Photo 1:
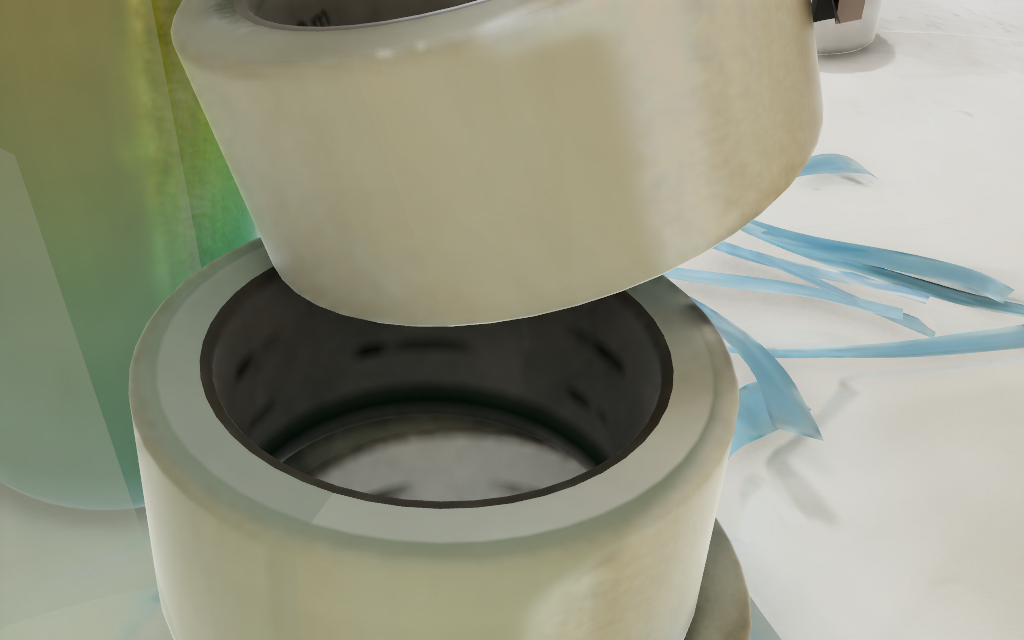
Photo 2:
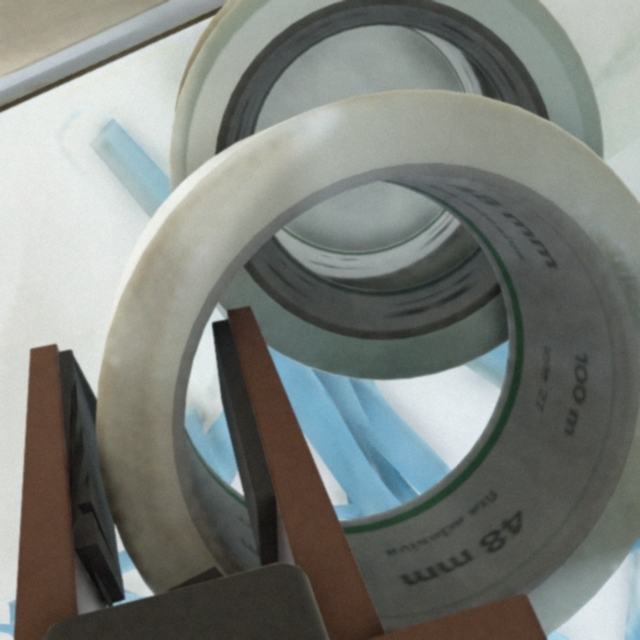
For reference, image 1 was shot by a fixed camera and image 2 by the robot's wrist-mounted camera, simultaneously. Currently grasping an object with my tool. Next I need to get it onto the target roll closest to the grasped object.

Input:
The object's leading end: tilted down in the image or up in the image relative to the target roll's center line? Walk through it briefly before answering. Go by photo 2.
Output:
Leading end at [349, 356]
30 mm back along its center line: [392, 390]
If it were straight, that would be at [344, 406]
The difference has a component of 14.3 px up in the image
At about 4.88 px/mm, that's 14.3 / 4.88 = 2.9 mm
Its rear end leans asin(2.9 / 30) = 6° that way, so its leading end points down in the image
Final answer: down

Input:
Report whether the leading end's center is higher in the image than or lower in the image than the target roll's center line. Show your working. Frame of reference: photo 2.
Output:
Leading end at [349, 356], target roll at [381, 178]
Gap along the axis ≈ 20.2 mm
Pushed straight on, it lands at [351, 330]
Its miss has a component of 152.8 px down in the image
Scale that way ≈ 3.97 px/mm
Offset = 152.8 / 3.97 = 38.5 mm
Final answer: lower

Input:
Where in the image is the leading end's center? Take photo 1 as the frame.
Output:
[536, 158]

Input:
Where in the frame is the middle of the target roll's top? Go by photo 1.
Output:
[440, 347]

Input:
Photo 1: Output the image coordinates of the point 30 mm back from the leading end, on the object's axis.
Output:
[494, 11]

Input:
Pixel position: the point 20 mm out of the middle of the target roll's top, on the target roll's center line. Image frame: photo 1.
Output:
[444, 248]

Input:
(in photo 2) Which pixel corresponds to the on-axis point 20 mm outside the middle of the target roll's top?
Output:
[382, 186]

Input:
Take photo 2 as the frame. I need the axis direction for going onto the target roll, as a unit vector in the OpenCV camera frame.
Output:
[0.07, -0.28, 0.96]

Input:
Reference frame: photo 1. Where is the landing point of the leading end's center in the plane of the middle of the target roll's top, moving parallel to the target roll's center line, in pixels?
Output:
[528, 249]

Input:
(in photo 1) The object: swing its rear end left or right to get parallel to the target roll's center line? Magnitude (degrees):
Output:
right, 19°
